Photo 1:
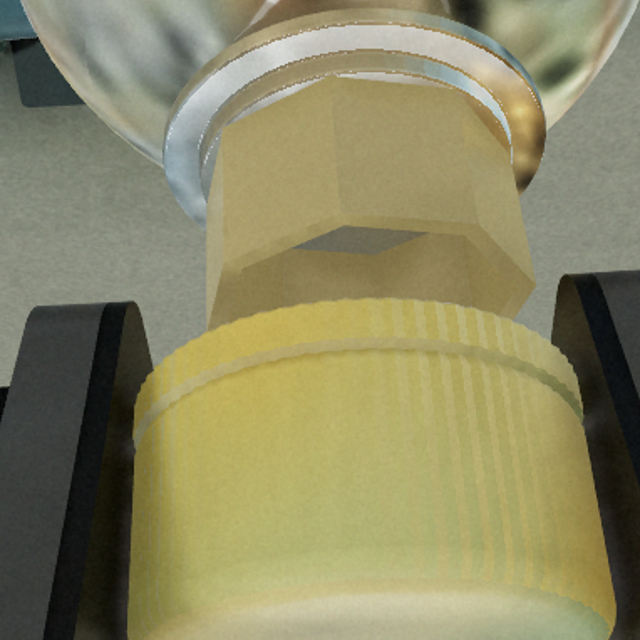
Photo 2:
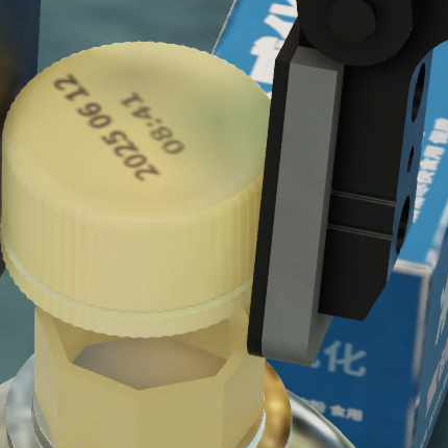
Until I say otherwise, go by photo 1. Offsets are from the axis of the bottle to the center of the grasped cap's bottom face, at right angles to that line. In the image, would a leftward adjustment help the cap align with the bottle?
No
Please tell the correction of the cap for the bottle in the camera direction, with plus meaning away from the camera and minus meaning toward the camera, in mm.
+1.8 mm
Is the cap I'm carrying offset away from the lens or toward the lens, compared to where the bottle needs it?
It's offset toward the lens.
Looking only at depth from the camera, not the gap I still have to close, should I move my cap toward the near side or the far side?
Toward the far side.
